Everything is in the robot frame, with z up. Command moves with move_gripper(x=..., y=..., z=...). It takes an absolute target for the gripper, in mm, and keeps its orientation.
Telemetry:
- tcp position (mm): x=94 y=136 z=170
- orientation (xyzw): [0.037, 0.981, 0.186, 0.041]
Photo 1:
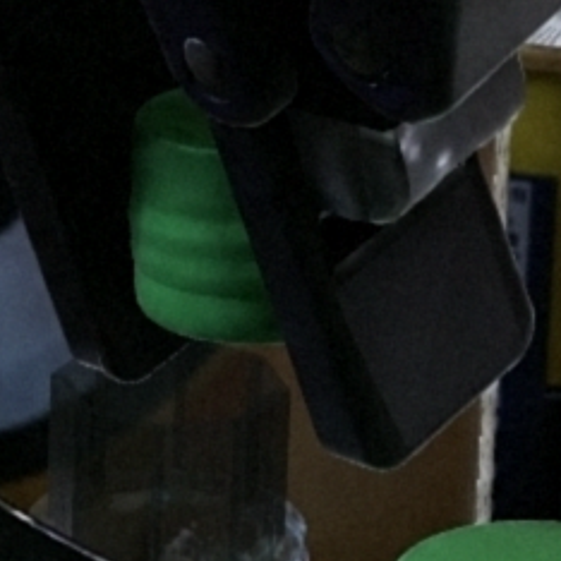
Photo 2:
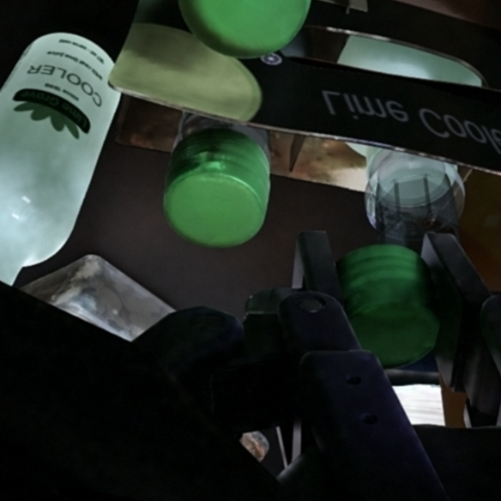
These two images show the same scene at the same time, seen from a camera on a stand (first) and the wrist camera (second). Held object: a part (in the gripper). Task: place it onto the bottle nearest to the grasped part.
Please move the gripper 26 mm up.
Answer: move_gripper(x=94, y=136, z=196)
